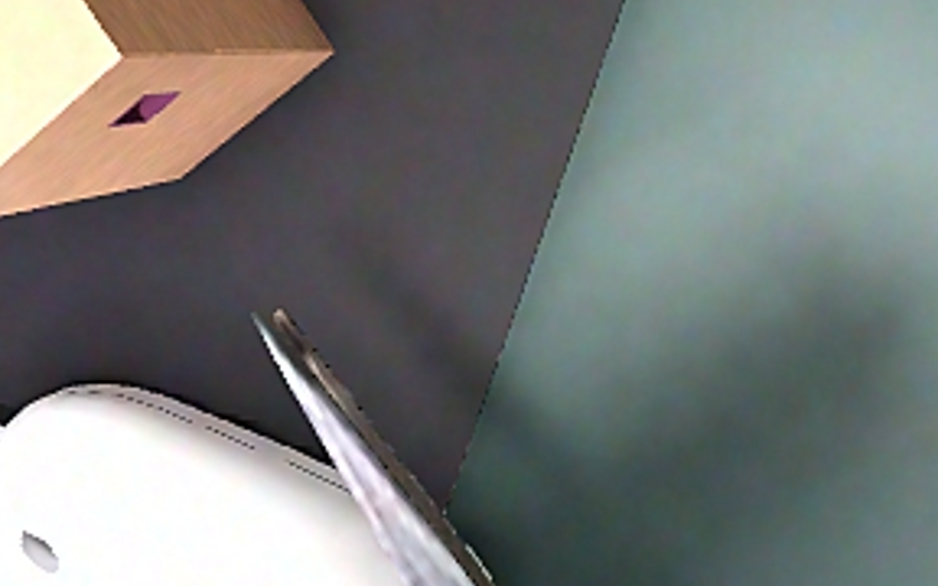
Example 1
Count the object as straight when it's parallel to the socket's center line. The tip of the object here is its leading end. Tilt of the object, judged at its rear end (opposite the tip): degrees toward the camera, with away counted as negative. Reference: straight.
12.4°
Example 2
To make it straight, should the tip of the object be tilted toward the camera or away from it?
The tip should be tilted 12.4° toward the camera.
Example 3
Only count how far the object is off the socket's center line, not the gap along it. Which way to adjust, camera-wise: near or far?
Far.
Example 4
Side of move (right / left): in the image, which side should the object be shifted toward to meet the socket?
Right
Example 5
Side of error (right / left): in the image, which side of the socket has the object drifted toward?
Left
